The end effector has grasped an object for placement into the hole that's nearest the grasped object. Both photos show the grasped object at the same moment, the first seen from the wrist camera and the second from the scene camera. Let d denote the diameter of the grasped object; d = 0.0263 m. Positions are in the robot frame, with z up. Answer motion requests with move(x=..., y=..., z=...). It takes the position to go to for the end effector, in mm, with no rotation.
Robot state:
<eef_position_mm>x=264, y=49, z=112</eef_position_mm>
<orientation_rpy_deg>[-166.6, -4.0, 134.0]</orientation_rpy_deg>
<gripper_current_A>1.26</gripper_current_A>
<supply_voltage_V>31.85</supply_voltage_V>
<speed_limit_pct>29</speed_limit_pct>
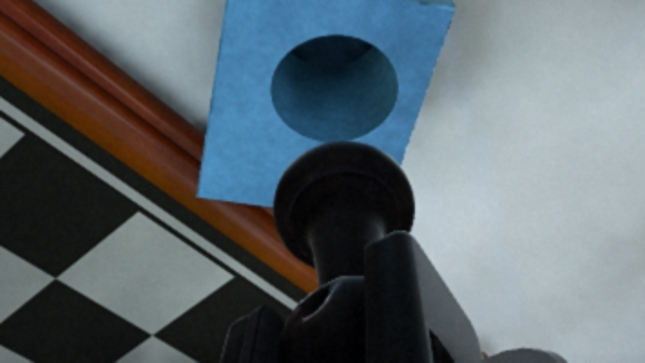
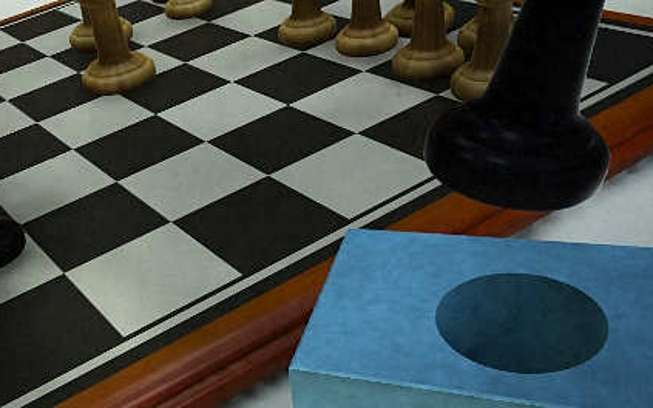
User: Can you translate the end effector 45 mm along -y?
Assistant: move(x=264, y=4, z=112)
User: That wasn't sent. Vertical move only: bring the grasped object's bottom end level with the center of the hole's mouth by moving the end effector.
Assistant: move(x=264, y=49, z=81)
